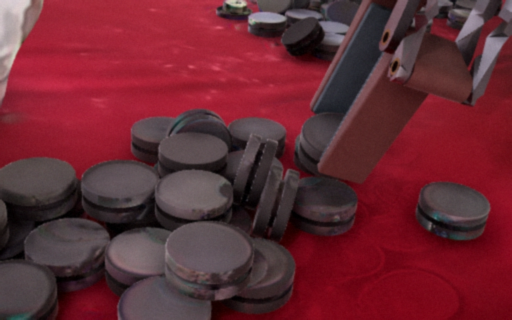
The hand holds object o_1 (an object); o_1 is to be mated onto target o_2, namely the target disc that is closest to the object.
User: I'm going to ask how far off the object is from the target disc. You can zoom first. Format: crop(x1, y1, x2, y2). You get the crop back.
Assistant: crop(250, 80, 410, 240)
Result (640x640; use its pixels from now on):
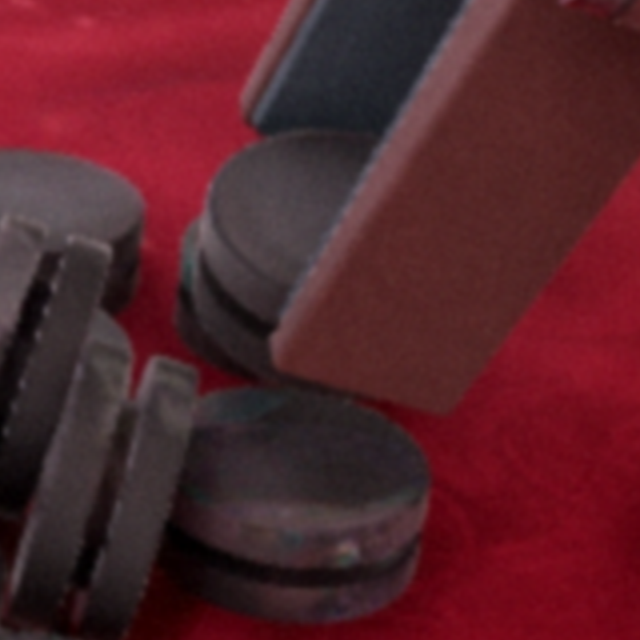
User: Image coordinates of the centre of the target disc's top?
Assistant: (292, 454)
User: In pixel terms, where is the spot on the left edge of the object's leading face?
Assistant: (192, 277)
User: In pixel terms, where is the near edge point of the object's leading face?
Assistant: (319, 398)
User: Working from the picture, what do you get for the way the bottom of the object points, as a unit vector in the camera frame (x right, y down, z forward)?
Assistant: [-0.09, 0.75, 0.65]
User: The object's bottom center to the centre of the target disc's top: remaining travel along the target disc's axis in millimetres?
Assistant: 20.6 mm
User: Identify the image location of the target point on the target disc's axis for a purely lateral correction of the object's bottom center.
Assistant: (314, 301)
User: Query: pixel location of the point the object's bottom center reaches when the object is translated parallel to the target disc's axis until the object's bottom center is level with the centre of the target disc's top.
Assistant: (311, 457)
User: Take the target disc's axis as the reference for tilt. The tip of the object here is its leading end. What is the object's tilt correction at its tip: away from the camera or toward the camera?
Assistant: The tip needs 12° toward the camera.
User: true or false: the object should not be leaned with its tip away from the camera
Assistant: true
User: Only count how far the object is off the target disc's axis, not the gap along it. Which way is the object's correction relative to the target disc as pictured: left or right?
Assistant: Left
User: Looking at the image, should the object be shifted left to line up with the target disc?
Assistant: Yes
